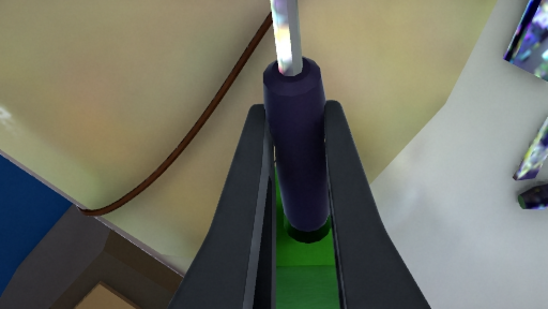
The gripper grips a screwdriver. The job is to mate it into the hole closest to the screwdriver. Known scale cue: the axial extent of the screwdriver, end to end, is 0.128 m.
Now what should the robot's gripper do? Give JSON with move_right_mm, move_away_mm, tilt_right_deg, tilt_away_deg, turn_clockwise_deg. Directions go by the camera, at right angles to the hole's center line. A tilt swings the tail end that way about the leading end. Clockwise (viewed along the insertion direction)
{"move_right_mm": -0.1, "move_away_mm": 0.2, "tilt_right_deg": 5, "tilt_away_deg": -4, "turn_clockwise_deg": 0}
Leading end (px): (307, 215)
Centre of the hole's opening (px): (307, 220)
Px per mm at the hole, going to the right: 3.4
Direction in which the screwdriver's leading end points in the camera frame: [0.11, 0.63, 0.77]
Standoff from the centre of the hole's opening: 3.2 mm
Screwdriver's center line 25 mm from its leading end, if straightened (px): (310, 168)
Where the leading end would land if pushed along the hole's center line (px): (307, 220)
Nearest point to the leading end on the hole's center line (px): (307, 215)
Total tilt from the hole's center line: 7 degrees
